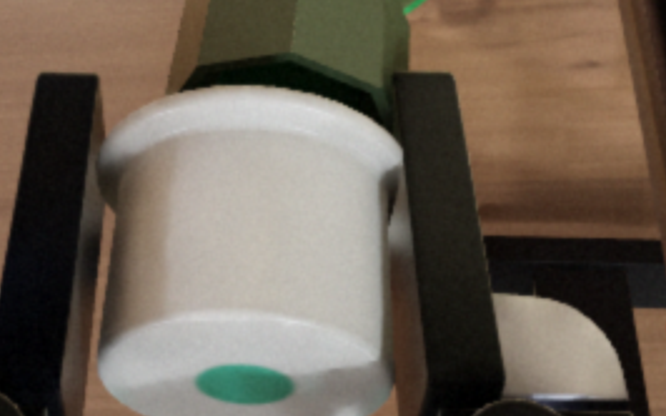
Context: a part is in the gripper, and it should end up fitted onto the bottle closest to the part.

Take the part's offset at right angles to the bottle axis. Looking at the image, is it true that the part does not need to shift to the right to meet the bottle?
No

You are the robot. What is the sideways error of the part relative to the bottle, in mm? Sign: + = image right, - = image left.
-2.9 mm

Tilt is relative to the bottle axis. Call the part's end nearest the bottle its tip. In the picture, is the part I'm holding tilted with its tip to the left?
Yes

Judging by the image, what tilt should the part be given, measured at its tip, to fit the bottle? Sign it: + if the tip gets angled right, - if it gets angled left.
4°

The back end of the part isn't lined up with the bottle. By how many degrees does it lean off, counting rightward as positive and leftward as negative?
+4°

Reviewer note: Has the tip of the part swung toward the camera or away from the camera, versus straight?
The tip has swung 5° toward the camera.

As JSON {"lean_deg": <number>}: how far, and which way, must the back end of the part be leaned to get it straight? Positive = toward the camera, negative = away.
{"lean_deg": 5}

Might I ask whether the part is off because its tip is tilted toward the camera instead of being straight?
Yes
